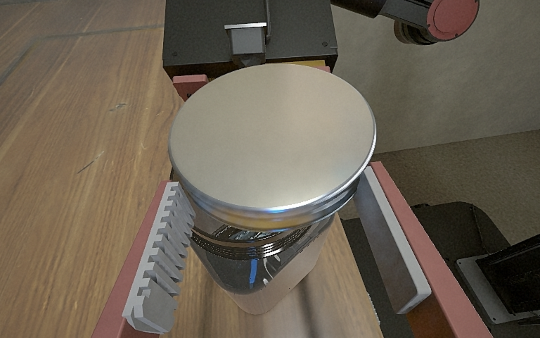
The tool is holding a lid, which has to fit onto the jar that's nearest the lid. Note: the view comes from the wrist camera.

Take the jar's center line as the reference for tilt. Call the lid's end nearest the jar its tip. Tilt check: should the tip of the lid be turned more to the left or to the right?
left
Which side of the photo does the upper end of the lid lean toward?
The left.
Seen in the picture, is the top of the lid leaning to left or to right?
left
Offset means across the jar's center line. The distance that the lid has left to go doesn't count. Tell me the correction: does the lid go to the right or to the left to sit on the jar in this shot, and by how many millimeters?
To the left, 13.9 millimeters
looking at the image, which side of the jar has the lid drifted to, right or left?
right
